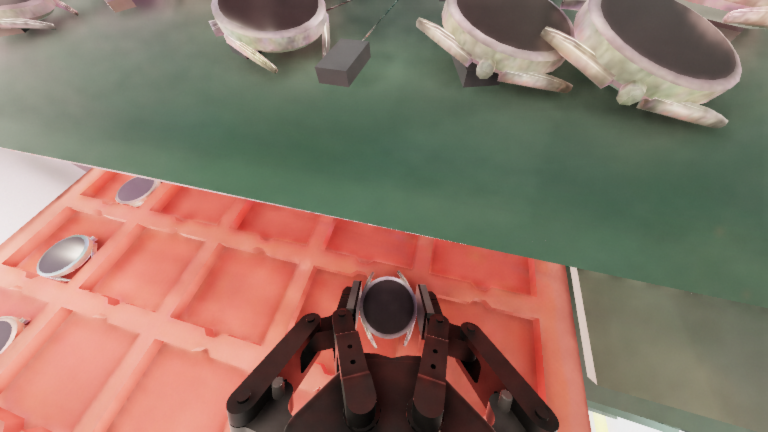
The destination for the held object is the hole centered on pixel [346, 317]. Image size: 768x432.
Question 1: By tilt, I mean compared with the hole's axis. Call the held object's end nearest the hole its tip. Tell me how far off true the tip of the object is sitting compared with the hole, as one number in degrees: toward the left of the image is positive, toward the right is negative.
6°
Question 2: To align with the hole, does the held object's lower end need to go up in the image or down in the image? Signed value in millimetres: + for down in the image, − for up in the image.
+7.3
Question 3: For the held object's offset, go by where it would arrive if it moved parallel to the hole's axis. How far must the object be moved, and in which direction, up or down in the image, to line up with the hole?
7.3 mm down
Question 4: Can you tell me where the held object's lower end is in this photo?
(387, 306)
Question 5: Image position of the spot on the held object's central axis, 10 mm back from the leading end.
(388, 305)
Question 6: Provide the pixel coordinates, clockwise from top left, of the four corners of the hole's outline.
(315, 260), (410, 282), (388, 394), (275, 357)
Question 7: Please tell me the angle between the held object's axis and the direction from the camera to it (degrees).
6 deg
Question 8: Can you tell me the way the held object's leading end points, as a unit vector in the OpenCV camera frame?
[-0.05, 0.45, 0.89]
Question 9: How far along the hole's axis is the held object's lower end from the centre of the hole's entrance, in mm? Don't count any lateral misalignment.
Unclear from nearly end-on: about 0 to 13 mm. A look from the side would settle it.
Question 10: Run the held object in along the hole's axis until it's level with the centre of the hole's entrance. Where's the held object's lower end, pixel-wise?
(387, 308)
